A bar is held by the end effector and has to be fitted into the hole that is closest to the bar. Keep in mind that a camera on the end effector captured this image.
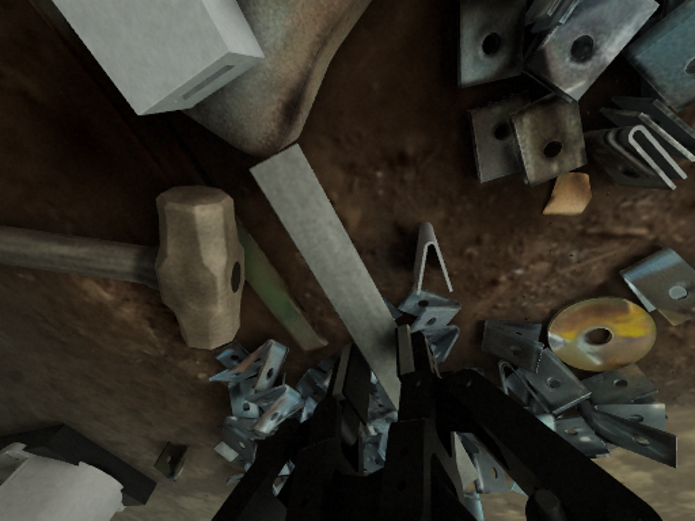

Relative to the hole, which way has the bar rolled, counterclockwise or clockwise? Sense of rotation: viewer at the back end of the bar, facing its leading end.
clockwise
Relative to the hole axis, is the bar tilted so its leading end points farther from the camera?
yes
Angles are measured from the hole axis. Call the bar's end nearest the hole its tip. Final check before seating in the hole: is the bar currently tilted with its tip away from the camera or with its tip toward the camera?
It is tilted with its tip 9.8° away from the camera.
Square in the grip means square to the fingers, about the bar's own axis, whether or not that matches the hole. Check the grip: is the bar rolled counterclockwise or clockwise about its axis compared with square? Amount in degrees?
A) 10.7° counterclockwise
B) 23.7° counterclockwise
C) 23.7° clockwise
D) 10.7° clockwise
C
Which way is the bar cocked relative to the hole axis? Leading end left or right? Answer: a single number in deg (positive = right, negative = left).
0.3
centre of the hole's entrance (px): [203, 84]
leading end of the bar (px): [273, 156]
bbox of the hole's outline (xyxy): [172, 64, 235, 102]
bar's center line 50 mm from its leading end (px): [328, 251]
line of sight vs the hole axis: 78.2°
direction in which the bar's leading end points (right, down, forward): [-0.47, -0.84, -0.28]
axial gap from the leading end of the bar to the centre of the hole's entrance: 34.9 mm
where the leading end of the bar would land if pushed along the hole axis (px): [224, 72]
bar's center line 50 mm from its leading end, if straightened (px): [325, 247]
